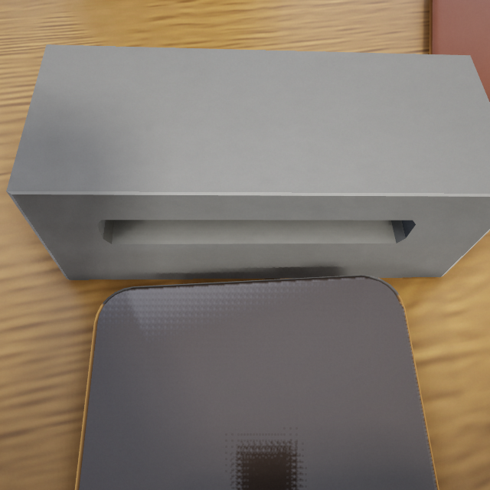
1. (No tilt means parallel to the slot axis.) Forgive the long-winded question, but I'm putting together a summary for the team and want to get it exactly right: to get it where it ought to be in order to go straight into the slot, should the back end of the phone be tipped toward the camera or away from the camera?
Toward

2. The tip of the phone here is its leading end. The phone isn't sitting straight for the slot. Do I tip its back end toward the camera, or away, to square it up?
Toward

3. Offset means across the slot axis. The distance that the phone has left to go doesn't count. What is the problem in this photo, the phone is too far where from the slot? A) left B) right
A

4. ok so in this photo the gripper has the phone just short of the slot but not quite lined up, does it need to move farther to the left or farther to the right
farther to the right

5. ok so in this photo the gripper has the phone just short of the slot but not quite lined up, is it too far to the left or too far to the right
too far to the left

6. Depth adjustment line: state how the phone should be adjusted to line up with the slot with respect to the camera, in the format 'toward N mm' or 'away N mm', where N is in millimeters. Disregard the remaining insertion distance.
toward 7.6 mm

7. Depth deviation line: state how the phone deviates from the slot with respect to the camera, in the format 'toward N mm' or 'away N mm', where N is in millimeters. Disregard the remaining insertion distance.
away 7.6 mm

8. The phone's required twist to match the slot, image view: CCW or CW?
CW

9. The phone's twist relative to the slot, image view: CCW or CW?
CCW

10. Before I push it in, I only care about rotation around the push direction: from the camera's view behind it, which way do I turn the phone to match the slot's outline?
Clockwise
